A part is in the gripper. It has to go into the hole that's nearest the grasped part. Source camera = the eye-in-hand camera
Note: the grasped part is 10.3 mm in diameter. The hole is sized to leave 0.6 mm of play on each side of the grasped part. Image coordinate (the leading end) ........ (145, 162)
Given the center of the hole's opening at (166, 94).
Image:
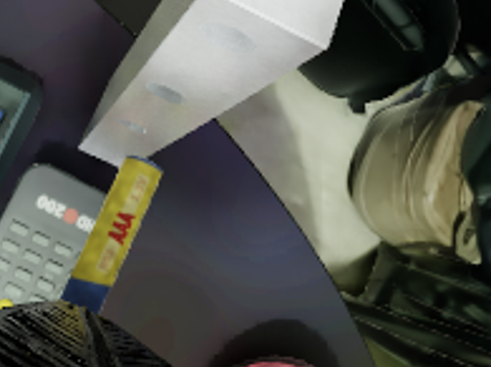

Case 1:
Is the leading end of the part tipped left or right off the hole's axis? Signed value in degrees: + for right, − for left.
0

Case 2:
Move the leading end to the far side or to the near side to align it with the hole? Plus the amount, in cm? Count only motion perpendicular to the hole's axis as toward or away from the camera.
Hard to tell from this view: somewhere between 0.7 cm to the near side and 0.3 cm to the far side. I'd look again from closer, or from another side.

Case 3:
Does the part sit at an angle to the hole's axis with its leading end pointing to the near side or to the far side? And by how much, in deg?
Far side, 2°

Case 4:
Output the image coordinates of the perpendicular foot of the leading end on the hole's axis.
(137, 159)

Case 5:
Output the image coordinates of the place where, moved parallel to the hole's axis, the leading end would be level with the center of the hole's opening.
(174, 96)

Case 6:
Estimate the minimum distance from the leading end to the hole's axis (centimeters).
0.2 cm
